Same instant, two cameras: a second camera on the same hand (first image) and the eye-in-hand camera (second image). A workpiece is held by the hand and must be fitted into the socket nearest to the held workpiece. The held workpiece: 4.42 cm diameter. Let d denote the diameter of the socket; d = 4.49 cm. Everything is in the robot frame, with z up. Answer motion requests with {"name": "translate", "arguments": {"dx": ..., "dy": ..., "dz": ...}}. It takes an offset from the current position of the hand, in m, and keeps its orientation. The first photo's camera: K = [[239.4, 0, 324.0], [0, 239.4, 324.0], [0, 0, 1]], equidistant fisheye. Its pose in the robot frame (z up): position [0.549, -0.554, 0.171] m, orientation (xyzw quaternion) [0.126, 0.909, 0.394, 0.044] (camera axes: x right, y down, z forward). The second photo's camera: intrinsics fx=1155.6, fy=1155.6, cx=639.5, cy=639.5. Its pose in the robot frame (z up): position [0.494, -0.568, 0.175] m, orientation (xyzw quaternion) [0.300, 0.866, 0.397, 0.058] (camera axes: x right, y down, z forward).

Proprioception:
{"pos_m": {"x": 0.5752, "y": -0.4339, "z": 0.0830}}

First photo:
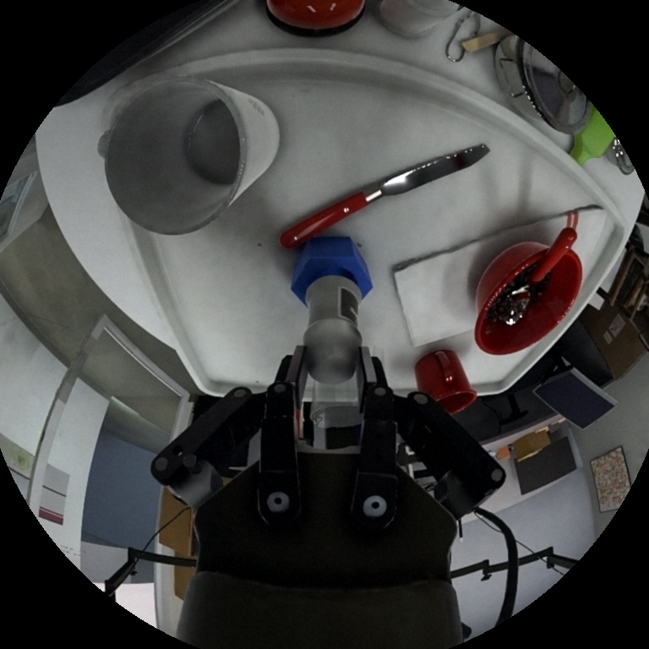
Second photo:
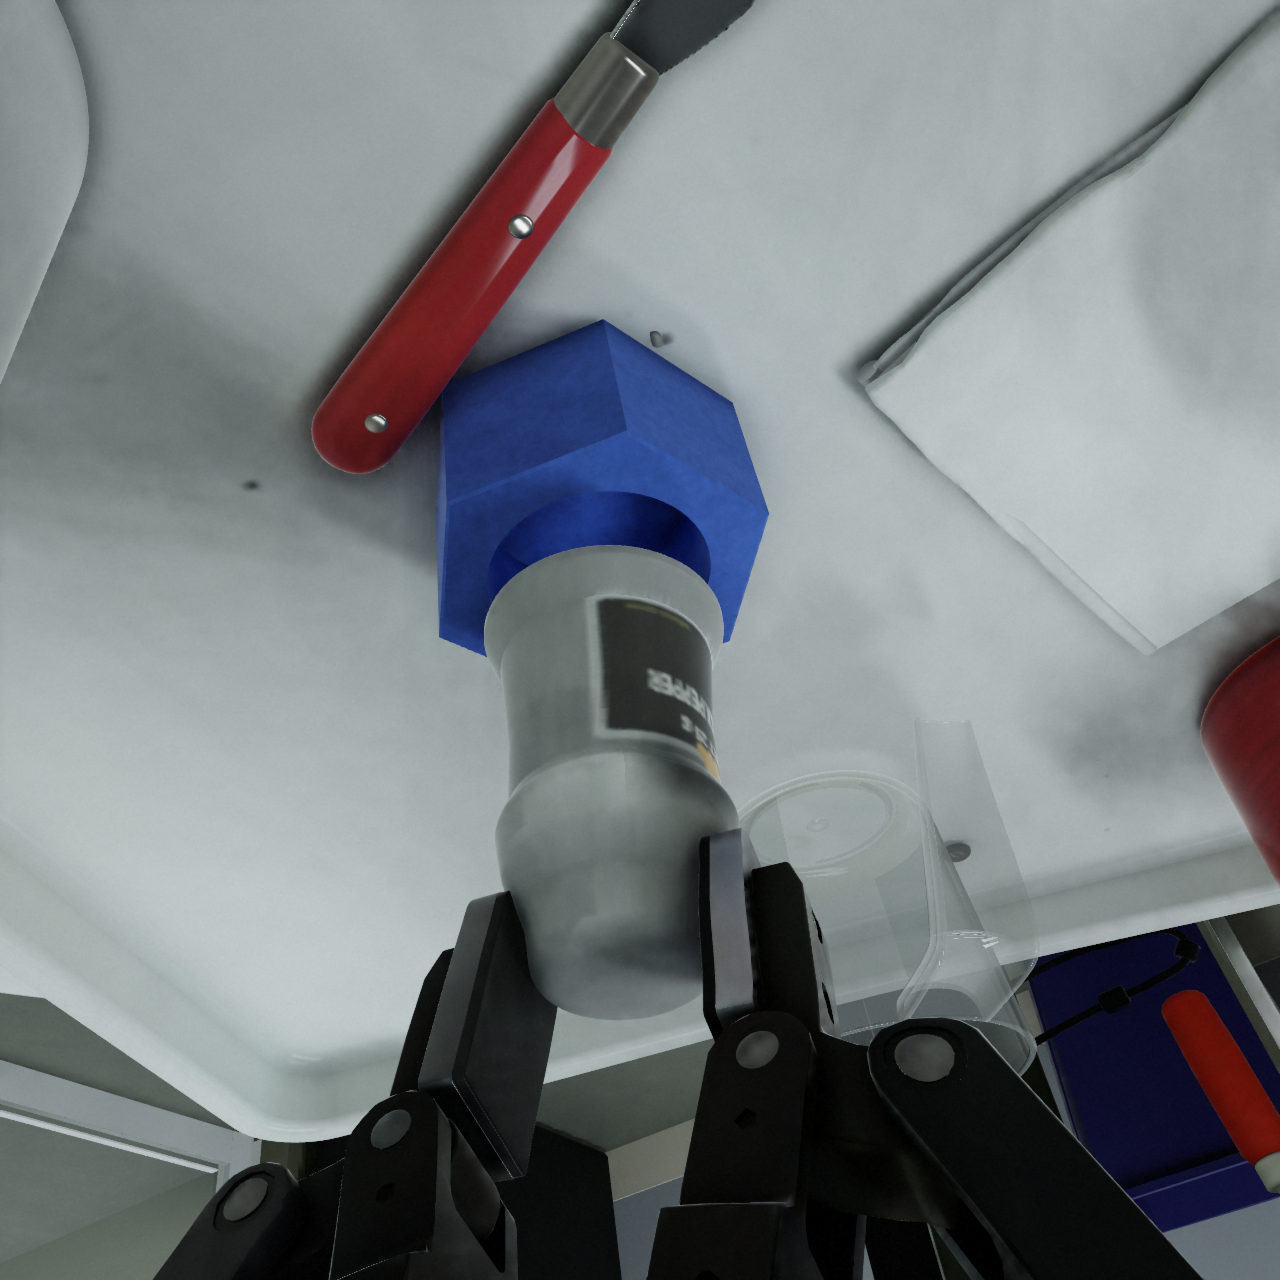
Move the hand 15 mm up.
{"name": "translate", "arguments": {"dx": 0.0000, "dy": 0.0000, "dz": 0.0150}}
